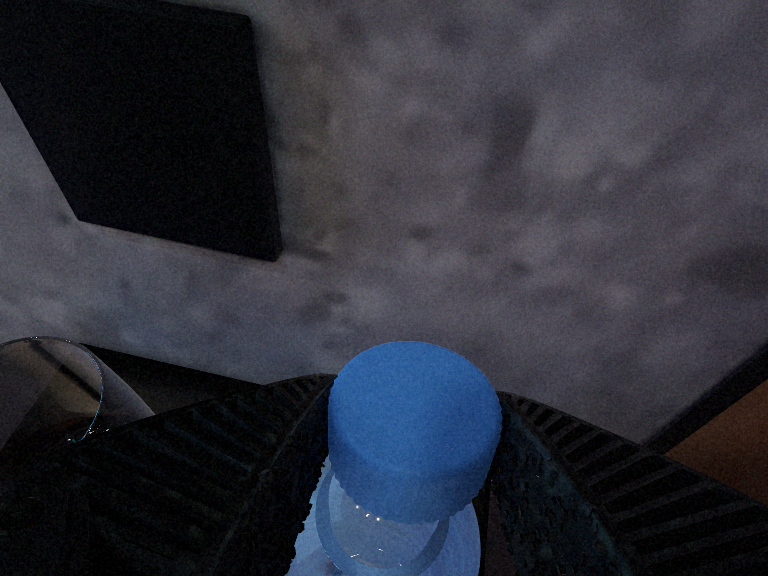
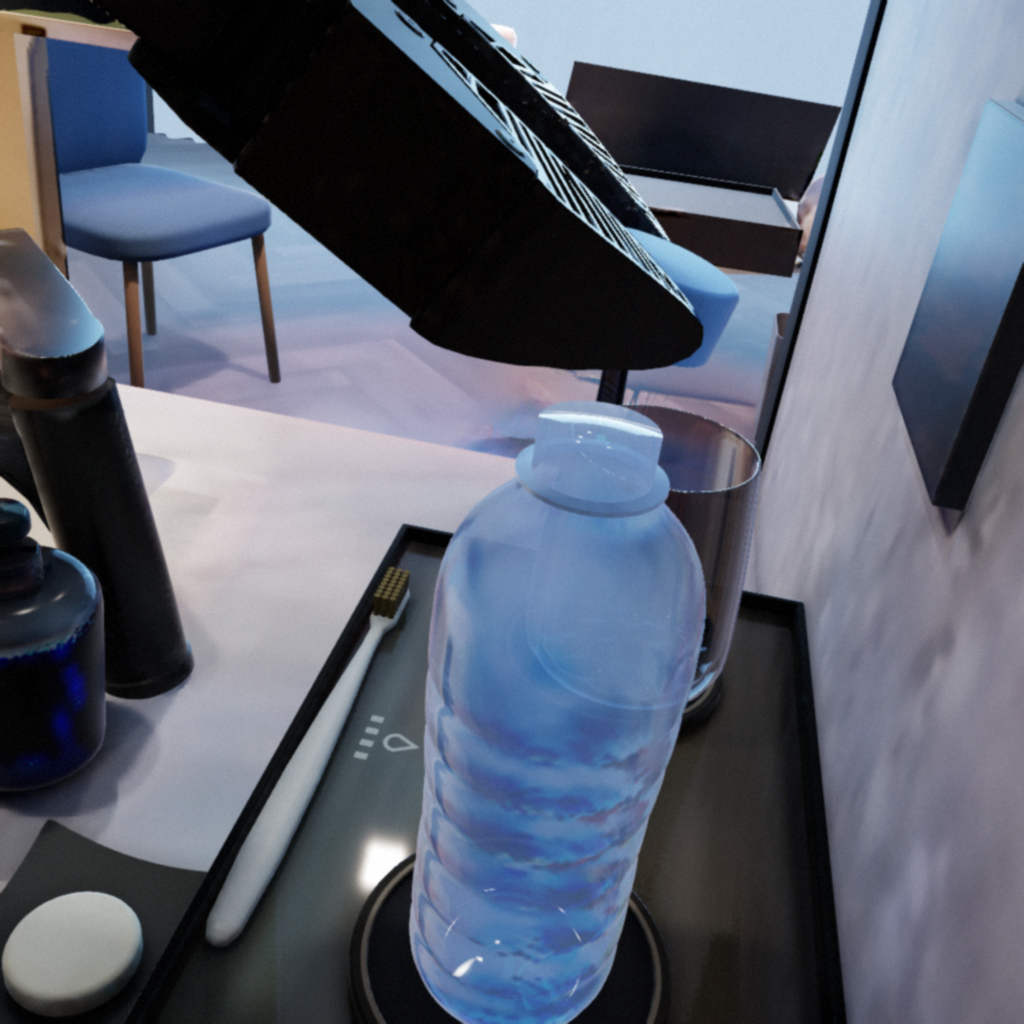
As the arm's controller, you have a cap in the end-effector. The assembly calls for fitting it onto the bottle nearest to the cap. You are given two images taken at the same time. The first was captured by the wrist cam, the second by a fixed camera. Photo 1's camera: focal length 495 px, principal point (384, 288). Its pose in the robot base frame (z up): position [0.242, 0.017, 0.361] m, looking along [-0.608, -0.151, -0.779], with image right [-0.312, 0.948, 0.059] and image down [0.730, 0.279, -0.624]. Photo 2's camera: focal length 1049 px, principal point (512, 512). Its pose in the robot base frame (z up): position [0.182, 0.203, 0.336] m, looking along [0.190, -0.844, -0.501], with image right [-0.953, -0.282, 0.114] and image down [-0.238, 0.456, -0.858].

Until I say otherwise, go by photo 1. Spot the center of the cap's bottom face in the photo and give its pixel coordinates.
(408, 446)
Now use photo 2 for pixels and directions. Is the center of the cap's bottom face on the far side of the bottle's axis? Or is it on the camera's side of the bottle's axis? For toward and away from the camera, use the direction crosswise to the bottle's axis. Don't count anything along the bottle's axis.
Camera's side
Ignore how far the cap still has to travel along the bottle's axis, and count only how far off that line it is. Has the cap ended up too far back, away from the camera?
No
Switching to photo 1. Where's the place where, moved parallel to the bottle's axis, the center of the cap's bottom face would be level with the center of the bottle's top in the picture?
(398, 483)
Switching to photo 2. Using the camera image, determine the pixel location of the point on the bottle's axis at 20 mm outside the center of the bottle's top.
(616, 333)
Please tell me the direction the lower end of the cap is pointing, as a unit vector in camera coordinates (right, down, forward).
[-0.35, 0.81, 0.48]
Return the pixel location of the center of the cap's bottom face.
(634, 326)
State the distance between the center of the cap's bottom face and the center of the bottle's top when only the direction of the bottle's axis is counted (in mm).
23 mm
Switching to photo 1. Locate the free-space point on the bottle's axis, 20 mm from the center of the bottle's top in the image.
(392, 464)
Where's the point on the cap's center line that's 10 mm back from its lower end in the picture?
(413, 412)
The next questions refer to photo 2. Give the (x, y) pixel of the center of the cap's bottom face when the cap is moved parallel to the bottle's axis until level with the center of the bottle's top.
(614, 435)
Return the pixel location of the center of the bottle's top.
(600, 427)
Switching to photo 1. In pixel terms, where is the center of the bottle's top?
(385, 495)
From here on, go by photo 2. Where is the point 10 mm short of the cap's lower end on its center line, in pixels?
(656, 278)
